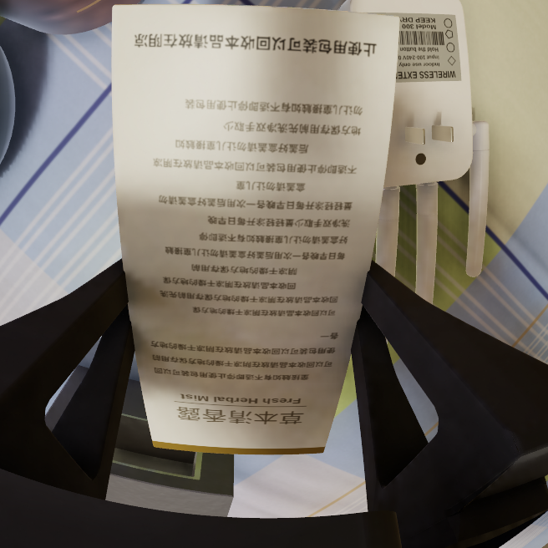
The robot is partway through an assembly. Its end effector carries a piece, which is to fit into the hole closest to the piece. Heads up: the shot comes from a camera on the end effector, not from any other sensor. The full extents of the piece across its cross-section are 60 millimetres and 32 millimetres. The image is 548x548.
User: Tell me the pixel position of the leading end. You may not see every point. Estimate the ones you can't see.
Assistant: [239, 421]

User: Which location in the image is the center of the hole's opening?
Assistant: [133, 440]

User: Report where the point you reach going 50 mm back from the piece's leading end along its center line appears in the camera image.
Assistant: [243, 329]

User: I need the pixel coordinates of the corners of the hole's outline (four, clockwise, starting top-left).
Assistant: [83, 404], [199, 431], [194, 477], [62, 445]

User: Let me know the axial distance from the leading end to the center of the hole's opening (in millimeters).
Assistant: 47 mm

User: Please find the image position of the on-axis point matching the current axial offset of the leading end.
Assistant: [139, 370]

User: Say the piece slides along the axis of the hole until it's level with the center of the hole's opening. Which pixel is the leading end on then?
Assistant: [221, 489]

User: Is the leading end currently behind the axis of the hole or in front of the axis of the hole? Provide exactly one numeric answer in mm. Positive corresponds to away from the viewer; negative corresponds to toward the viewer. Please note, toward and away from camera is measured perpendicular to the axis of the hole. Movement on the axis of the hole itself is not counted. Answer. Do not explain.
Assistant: -22

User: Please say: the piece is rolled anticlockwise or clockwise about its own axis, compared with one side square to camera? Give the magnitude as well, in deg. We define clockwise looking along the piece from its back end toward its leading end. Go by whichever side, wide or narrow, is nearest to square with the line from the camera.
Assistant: 0°

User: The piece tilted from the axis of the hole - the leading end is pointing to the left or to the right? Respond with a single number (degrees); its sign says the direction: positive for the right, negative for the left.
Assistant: 8

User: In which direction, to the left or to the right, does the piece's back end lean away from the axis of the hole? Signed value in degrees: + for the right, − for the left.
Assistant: -8

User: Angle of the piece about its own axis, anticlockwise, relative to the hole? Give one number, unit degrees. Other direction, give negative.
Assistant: 0

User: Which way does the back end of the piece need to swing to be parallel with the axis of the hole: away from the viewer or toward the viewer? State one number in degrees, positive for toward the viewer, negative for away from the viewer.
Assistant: -11

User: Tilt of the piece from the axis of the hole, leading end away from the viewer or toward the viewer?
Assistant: away
